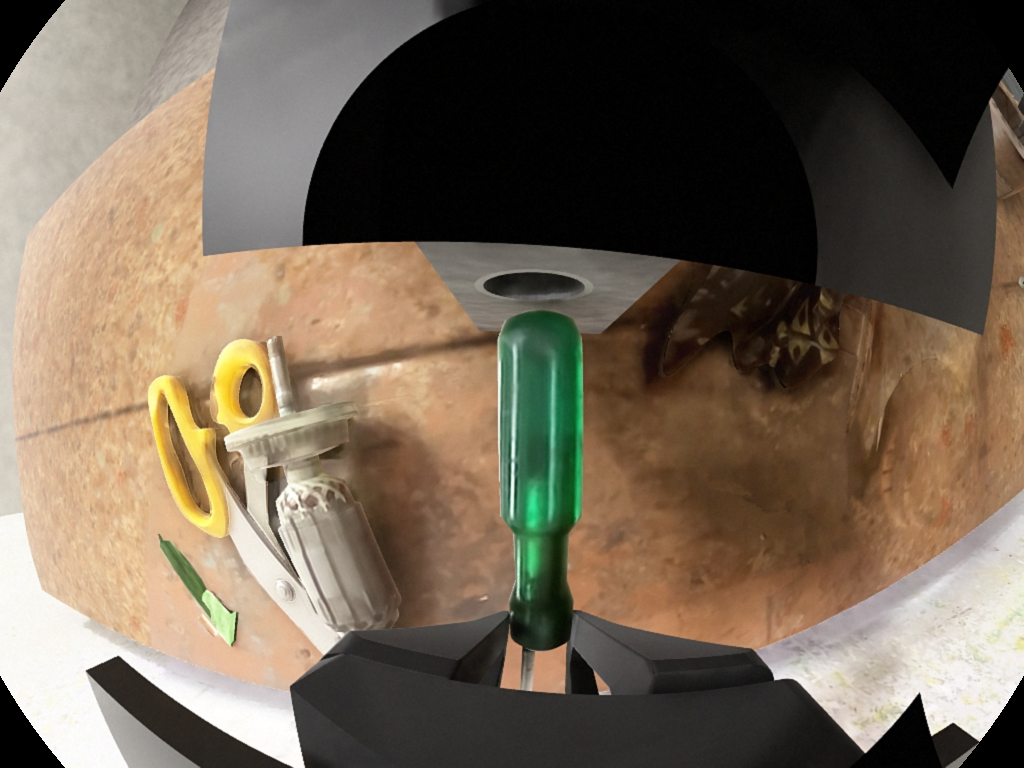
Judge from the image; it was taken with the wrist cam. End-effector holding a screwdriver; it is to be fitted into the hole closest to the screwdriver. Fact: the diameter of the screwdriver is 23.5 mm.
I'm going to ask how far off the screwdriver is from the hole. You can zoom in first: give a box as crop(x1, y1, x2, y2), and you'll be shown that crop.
crop(260, 220, 710, 670)
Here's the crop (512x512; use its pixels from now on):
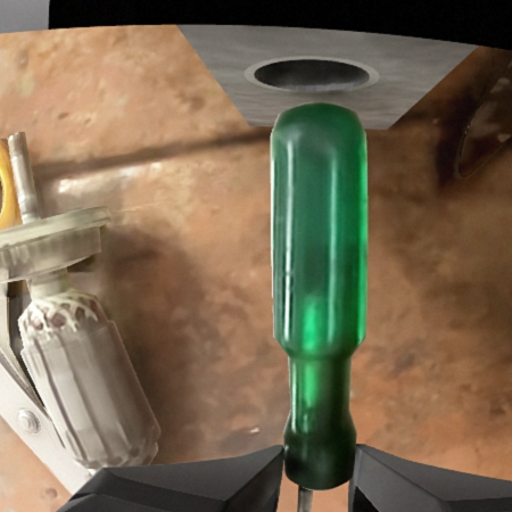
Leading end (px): (318, 104)
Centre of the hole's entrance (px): (311, 77)
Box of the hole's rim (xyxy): [253, 59, 369, 90]
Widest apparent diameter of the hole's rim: 116 px
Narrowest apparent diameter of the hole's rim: 31 px
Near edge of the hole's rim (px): (311, 59)
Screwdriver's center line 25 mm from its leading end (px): (319, 205)
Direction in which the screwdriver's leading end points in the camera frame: [0.00, -1.00, 0.06]
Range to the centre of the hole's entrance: 10.6 cm

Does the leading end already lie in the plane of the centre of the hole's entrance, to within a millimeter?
No
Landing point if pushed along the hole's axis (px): (318, 89)
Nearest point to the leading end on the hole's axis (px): (311, 94)
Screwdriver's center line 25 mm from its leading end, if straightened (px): (316, 205)

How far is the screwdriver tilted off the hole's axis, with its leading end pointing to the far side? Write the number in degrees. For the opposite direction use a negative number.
+1

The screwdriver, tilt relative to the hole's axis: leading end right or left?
Left

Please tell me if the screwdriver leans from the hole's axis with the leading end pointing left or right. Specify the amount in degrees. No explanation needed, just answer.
2° left

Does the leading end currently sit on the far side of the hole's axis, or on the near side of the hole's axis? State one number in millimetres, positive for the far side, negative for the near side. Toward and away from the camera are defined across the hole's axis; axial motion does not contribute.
+11

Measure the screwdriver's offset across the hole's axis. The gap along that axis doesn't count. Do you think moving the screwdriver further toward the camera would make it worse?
No
